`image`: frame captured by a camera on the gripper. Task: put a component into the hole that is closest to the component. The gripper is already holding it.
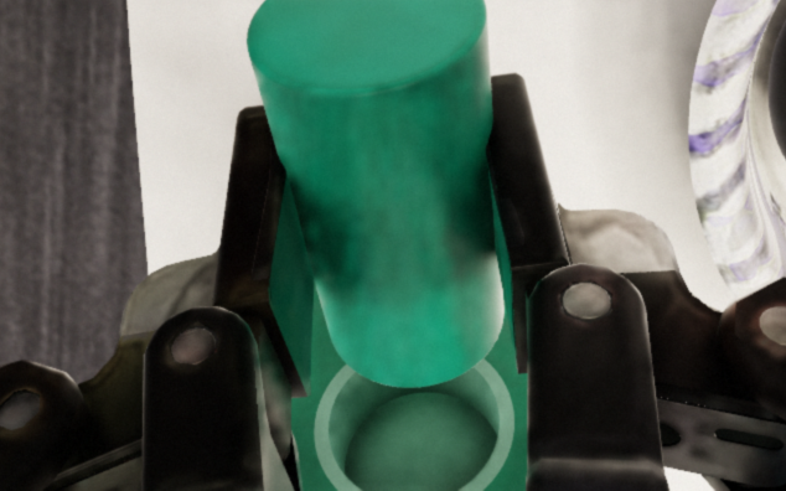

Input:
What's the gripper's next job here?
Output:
Swing the component's rear end 4° nearer to the camera, pivoting on its leading end. Move the component 4.5 mm to the left and 2.9 mm nearer to the camera. Then slide it straight in.
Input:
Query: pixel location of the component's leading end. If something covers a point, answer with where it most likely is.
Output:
[415, 315]
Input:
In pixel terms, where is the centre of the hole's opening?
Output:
[413, 421]
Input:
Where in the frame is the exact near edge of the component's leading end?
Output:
[432, 387]
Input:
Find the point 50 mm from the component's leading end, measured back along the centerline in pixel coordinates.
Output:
[373, 68]
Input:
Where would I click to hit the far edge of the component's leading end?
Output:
[401, 252]
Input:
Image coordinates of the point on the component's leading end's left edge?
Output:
[329, 333]
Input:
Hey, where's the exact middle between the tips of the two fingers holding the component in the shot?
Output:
[389, 130]
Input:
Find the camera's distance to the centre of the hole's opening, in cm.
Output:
17.6 cm
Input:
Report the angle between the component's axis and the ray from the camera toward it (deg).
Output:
39°
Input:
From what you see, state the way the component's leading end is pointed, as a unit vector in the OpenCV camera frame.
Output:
[0.12, 0.67, 0.73]
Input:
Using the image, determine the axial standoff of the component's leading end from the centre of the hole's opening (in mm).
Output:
29.3 mm
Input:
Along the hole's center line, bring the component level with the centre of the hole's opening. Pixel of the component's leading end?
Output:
[433, 402]
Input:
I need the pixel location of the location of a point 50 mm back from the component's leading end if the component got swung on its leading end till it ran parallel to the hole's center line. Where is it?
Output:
[370, 86]
